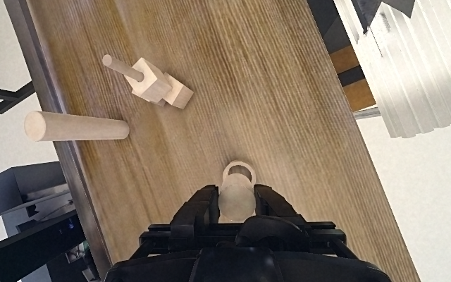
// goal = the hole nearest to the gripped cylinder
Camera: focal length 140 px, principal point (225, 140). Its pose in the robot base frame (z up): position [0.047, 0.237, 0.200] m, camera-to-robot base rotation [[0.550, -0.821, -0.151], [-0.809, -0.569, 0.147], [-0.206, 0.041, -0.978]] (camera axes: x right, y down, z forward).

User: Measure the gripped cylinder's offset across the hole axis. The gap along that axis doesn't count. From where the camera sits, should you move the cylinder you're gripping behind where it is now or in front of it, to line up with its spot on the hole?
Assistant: Behind
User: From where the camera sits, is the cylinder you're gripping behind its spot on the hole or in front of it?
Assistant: In front
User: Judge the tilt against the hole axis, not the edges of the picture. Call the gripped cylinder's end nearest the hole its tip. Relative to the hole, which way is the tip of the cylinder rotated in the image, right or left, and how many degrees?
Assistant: Left, 7 degrees
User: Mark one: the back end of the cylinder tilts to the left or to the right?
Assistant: right
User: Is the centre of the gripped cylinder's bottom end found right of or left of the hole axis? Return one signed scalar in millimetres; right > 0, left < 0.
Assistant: 1.4
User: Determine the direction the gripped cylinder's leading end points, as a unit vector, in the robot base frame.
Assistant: [-0.07, 0.11, -0.99]
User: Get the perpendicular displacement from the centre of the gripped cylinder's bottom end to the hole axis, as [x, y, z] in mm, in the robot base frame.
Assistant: [-2.6, 0.8, 0.0]
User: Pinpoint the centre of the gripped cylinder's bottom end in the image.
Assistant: (236, 187)
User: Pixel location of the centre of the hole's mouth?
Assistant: (238, 178)
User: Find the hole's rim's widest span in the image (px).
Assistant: 27
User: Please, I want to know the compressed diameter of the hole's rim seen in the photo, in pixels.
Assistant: 25
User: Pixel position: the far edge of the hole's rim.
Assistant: (234, 189)
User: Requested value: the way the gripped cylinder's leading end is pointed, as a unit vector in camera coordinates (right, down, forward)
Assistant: [0.08, -0.05, 1.00]
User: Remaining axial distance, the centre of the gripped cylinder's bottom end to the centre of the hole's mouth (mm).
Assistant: Hard to tell from this far: roughly 30 to 49 mm. A closer look would settle it.
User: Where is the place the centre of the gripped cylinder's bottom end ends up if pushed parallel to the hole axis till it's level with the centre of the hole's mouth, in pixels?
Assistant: (240, 176)
